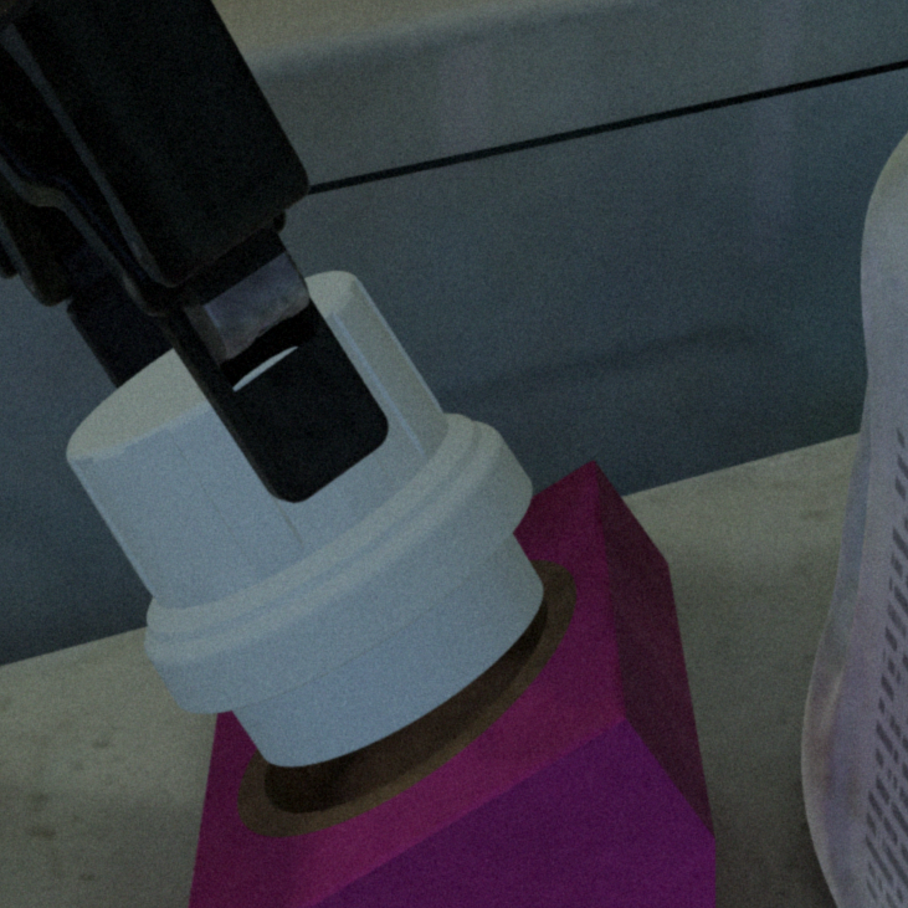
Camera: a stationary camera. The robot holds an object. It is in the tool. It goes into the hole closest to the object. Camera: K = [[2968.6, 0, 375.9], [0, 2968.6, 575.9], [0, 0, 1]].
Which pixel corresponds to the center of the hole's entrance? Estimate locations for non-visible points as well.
[404, 694]
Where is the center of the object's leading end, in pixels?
[401, 667]
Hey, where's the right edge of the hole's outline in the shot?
[540, 589]
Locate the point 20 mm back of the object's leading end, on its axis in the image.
[342, 575]
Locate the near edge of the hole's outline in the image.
[443, 747]
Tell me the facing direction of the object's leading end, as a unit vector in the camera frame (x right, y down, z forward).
[0.51, 0.81, 0.28]
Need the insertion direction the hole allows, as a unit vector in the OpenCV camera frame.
[0.57, 0.75, 0.33]
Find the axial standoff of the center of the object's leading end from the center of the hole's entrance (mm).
3.6
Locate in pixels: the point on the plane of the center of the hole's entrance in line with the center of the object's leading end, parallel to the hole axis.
[413, 683]
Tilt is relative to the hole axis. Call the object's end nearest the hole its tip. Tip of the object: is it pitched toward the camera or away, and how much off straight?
Toward, 2.9°
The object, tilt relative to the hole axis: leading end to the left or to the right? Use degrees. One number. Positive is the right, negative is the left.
-4.8
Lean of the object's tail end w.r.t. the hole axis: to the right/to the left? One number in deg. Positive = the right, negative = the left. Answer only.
+4.8
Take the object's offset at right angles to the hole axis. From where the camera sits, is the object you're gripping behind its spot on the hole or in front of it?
Behind
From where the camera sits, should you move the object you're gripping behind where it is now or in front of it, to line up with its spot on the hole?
In front
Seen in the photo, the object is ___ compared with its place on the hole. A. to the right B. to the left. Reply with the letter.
A
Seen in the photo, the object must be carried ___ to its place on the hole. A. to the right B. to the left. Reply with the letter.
B
